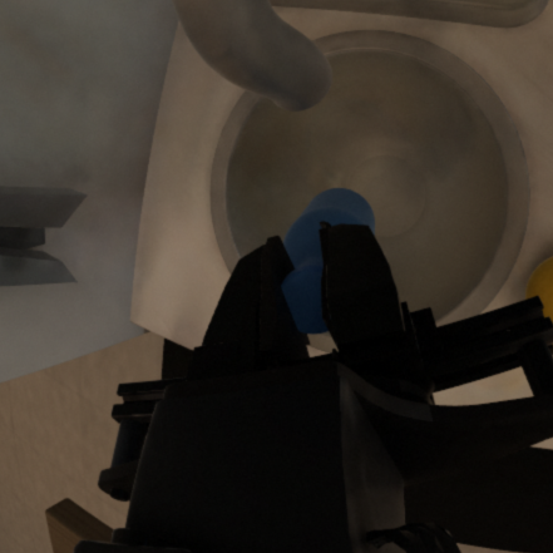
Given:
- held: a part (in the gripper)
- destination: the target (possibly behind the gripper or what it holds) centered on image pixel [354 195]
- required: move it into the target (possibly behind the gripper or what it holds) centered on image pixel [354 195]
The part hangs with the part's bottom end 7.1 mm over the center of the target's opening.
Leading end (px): (339, 222)
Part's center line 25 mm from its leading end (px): (335, 234)
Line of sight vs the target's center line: 15.8 deg
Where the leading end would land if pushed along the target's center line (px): (344, 221)
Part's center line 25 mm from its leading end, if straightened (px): (320, 227)
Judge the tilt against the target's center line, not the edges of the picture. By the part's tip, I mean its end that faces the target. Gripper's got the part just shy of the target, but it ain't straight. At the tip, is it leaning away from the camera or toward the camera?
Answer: Away
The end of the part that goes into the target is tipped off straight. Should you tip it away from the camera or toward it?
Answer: toward
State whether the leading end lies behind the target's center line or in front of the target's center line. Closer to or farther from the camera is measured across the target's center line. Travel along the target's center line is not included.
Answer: Behind
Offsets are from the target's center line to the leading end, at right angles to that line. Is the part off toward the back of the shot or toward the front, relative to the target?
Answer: Toward the back
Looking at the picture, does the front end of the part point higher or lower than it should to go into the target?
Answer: higher
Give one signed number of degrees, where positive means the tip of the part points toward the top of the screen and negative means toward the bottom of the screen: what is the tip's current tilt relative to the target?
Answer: 8.8
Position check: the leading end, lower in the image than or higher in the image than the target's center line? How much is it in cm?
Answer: 1.1 cm lower
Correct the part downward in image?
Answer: No
